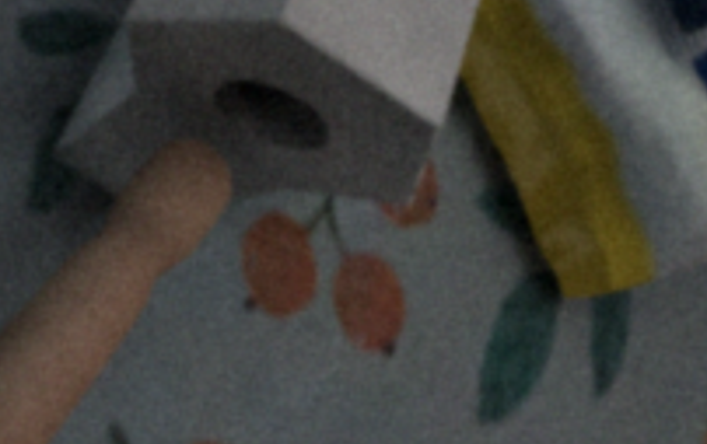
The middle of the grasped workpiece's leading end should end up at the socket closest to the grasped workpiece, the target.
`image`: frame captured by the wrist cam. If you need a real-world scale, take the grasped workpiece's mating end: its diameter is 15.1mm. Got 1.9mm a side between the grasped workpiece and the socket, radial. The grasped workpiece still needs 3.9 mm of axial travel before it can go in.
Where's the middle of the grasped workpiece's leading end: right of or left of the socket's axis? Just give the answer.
left
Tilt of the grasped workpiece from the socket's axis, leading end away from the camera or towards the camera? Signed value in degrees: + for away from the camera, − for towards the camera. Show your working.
If it were straight, the grasped workpiece would be seen about 67° from end-on
It's seen about 70° from end-on
Its rear end leans 70 - 67 = 3° away from the camera, so its leading end points towards the camera
Answer: -3
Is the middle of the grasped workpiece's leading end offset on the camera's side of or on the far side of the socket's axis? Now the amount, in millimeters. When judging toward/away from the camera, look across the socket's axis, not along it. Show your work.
Leading end at (213, 150), socket at (270, 115)
Gap along the axis ≈ 3.9 mm
Pushed straight in, it lands at (221, 130)
Its miss has a component of 33.1 px away from the camera
Scale that way ≈ 2.66 px/mm
Offset = 33.1 / 2.66 = 12.4 mm
Answer: far side, 12.4 mm
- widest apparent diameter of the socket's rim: 123 px
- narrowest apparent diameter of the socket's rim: 54 px
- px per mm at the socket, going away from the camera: 2.9
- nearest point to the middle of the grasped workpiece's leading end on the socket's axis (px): (261, 136)
